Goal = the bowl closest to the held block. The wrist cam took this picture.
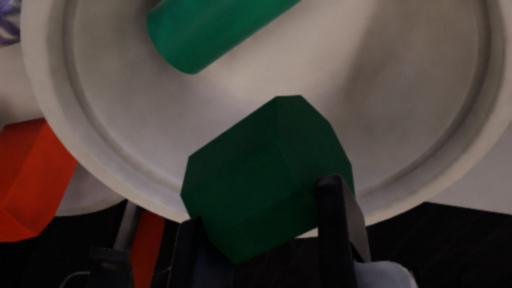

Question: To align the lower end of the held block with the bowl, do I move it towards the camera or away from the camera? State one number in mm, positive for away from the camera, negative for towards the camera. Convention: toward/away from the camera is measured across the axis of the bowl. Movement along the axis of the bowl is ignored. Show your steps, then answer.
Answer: Leading end at x=270, y=136, bowl at x=270, y=107
Gap along the axis ≈ 0.9 mm
Pushed straight in, it lands at x=270, y=134
Its miss has a component of 26.6 px away from the camera
Scale that way ≈ 2.19 px/mm
Offset = 26.6 / 2.19 = 12.1 mm
So: -12.1
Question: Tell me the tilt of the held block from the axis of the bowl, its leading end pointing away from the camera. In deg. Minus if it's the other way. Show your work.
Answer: Leading end at x=270, y=136
30 mm back along its center line: x=267, y=206
If it were straight, that would be at x=267, y=207
The difference has a component of 1.0 px towards the camera
At about 2.02 px/mm, that's 1.0 / 2.02 = 0.5 mm
Its back end leans asin(0.5 / 30) = 1° that way, so its leading end points away from the camera
So: 1
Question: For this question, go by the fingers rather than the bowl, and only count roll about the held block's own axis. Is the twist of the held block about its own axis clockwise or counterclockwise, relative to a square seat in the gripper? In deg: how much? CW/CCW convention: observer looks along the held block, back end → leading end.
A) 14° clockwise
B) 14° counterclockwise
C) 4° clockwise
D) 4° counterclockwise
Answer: B
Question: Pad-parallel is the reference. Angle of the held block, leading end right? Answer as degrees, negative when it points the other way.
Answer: 1
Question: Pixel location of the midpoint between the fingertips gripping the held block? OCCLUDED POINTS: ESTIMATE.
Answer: x=268, y=211
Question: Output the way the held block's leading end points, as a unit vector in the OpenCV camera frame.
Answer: [0.05, -0.71, 0.71]
